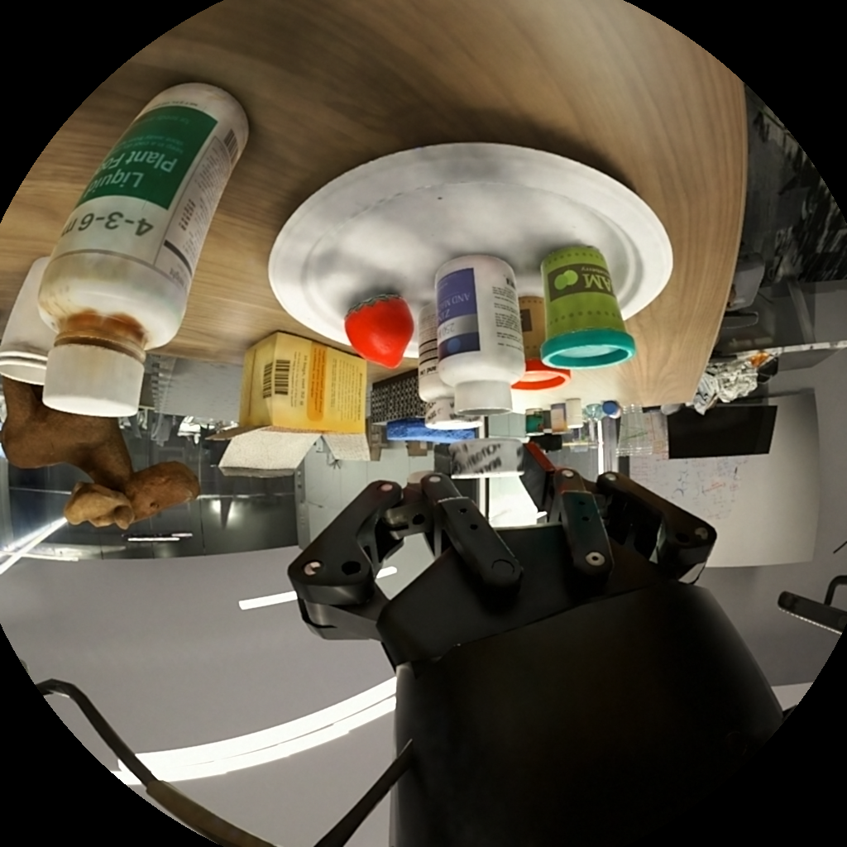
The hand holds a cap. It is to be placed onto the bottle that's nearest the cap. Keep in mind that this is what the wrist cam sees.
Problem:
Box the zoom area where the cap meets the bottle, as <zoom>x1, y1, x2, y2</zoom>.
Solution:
<zoom>410, 380, 530, 500</zoom>
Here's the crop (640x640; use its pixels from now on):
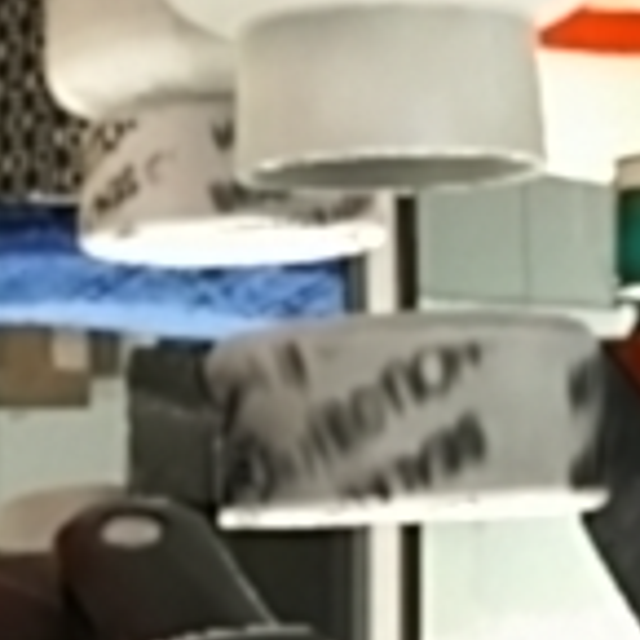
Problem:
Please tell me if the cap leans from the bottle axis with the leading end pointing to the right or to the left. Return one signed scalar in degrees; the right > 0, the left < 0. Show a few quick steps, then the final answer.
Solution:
Leading end at [402, 334]
10 mm back along its center line: [406, 437]
If it were straight, that would be at [404, 437]
The difference has a component of 2.2 px to the right
At about 10.26 px/mm, that's 2.2 / 10.26 = 0.2 mm
Its back end leans asin(0.2 / 10) = 1° that way, so its leading end points to the left
Answer: -1
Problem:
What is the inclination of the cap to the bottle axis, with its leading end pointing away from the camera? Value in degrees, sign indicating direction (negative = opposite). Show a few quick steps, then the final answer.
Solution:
If it were straight, the cap would be seen about 88° from end-on
It's seen about 83° from end-on
Its back end leans 88 - 83 = 5° nearer to the camera, so its leading end points further from the camera
Answer: 5
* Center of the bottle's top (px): [392, 174]
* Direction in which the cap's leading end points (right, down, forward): [-0.02, -0.98, 0.18]
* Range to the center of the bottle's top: 16.8 cm
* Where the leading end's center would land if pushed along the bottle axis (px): [397, 176]
